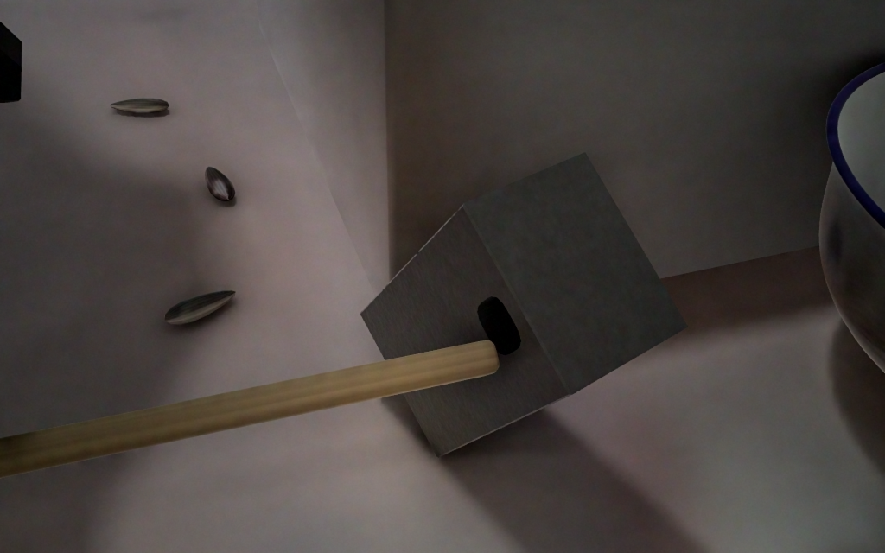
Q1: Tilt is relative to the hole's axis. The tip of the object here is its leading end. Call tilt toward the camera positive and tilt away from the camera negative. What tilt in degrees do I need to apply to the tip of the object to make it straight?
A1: -15.2°

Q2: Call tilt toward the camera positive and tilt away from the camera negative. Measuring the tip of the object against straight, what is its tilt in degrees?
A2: +15.2°

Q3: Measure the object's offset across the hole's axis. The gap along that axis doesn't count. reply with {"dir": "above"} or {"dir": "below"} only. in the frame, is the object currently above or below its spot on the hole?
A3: {"dir": "below"}

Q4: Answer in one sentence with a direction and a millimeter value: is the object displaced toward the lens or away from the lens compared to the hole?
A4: It is displaced 3 mm away from the lens.

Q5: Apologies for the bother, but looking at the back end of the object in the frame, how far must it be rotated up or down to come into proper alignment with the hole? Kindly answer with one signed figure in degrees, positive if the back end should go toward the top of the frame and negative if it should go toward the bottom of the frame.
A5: -15.4°
